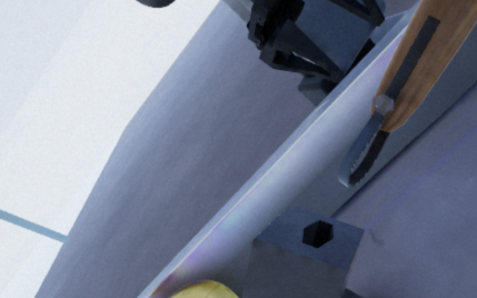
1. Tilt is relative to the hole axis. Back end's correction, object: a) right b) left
b

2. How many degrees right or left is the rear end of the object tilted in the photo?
14.3° right.

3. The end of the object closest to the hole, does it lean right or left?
It leans left.

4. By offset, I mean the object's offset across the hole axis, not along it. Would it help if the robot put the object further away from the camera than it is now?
Yes

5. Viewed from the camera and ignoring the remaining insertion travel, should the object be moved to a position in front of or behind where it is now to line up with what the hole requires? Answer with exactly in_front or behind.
behind

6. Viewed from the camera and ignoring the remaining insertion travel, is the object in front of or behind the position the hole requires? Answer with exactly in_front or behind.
in_front

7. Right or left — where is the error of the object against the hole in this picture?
Right

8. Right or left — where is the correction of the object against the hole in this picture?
Left

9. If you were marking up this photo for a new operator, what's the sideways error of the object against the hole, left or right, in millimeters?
Right, 5 mm

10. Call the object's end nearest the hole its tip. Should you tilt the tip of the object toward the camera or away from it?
away

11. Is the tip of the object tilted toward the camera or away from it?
toward
